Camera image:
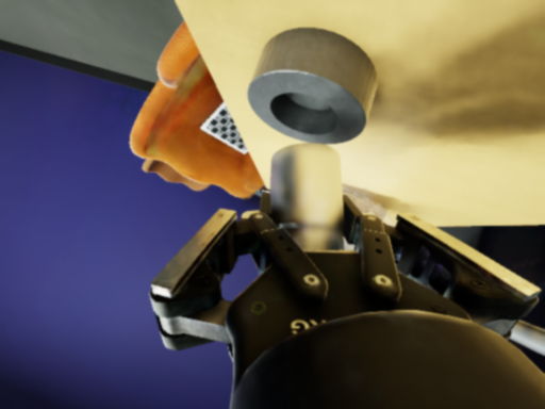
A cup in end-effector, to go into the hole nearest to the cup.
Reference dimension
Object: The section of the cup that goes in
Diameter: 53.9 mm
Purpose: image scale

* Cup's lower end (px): (304, 155)
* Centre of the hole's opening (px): (303, 116)
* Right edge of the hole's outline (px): (337, 126)
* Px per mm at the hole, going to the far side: 0.7
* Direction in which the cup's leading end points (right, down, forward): [0.01, -0.99, 0.16]
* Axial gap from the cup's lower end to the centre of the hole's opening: 29.5 mm
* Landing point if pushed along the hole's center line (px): (315, 121)

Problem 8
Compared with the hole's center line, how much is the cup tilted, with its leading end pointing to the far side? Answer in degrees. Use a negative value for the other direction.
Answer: 4

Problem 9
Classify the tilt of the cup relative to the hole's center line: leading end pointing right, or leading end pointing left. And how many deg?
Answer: Left, 18°

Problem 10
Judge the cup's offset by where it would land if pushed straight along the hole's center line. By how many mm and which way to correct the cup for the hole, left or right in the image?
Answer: 10.5 mm left

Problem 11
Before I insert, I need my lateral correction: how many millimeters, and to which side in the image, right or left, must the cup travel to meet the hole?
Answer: 10.5 mm, left

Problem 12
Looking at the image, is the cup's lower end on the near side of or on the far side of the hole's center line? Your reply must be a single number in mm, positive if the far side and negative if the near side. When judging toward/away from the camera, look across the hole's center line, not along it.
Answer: 1.1
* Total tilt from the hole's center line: 18°
